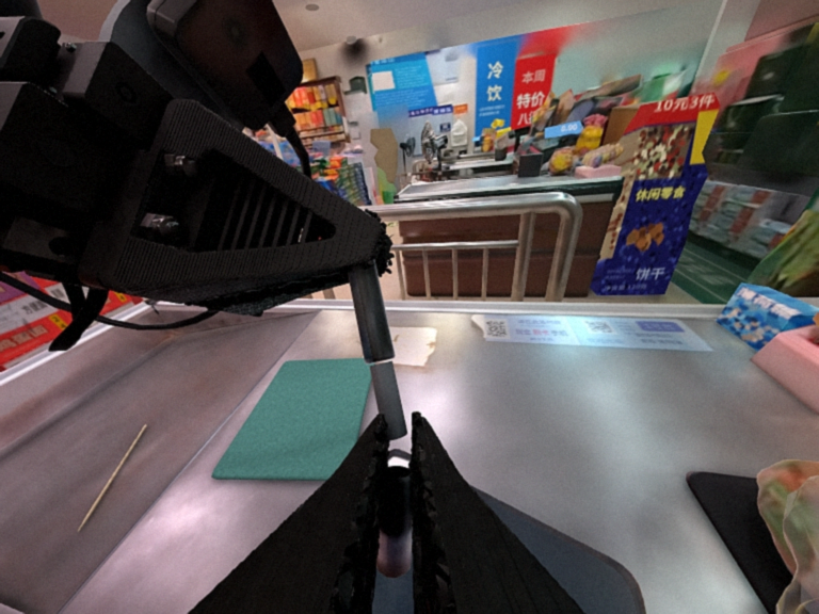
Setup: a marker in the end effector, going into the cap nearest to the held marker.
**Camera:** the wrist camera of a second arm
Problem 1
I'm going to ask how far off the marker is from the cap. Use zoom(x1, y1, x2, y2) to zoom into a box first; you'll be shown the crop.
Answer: zoom(250, 370, 460, 580)
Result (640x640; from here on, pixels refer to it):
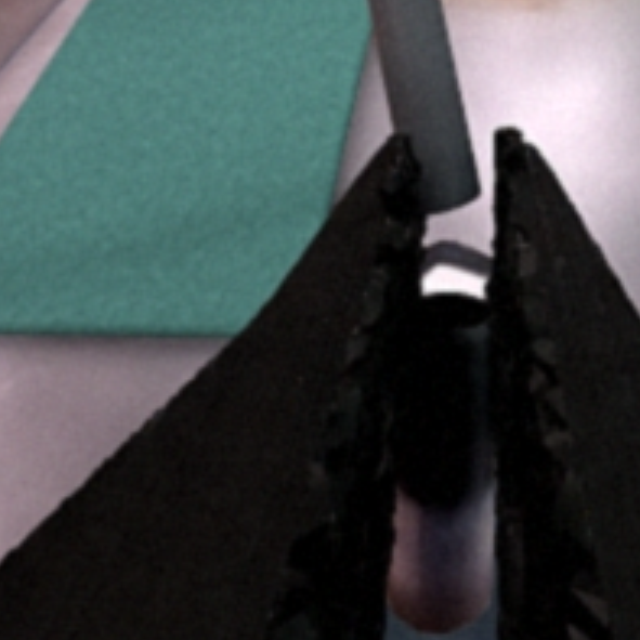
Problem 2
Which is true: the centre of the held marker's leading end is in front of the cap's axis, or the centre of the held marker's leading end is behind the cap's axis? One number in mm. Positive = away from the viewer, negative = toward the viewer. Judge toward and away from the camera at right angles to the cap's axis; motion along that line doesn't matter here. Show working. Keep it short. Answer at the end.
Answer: Leading end at (445, 201), cap at (449, 310)
Gap along the axis ≈ 11.8 mm
Pushed straight in, it lands at (440, 325)
Its miss has a component of 14.8 px toward the viewer
Scale that way ≈ 4.29 px/mm
Offset = 14.8 / 4.29 = 3.4 mm
Answer: -3.4
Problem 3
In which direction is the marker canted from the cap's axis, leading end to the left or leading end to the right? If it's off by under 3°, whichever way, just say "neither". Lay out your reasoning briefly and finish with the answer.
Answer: Leading end at (445, 201)
10 mm back along its center line: (425, 104)
If it were straight, that would be at (449, 101)
The difference has a component of 23.8 px to the left
At about 9.27 px/mm, that's 23.8 / 9.27 = 2.6 mm
Its tail end leans asin(2.6 / 10) = 15° that way, so its leading end points to the right
Answer: Right
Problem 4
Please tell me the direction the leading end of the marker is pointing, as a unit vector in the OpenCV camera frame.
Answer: [0.22, 0.96, -0.19]
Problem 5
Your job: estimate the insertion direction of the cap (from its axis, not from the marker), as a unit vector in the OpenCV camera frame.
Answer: [-0.03, 0.98, -0.19]
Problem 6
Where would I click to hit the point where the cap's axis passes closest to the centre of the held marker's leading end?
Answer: (454, 192)
